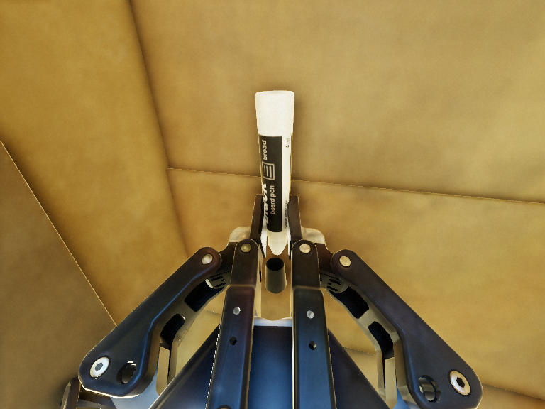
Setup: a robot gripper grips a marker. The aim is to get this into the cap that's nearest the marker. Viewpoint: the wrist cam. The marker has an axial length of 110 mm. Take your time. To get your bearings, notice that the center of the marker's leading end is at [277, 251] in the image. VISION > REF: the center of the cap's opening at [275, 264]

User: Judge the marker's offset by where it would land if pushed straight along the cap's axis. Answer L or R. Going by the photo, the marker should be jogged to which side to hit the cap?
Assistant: L

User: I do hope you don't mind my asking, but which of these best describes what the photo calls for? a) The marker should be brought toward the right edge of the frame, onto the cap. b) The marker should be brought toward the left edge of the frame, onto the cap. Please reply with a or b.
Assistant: b

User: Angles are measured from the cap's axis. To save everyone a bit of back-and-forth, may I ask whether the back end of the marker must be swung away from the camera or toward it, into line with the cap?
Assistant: Away

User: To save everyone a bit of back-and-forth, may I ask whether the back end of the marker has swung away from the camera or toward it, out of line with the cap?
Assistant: Toward
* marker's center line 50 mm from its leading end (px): [276, 199]
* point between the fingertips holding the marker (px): [276, 204]
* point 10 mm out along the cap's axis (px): [274, 254]
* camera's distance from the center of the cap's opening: 16.5 cm
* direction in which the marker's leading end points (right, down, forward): [0.03, 0.82, 0.58]
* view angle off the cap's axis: 46°
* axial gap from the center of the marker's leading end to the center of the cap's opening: 12.8 mm
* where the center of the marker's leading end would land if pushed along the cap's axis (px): [277, 263]
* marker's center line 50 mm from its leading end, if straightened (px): [276, 193]
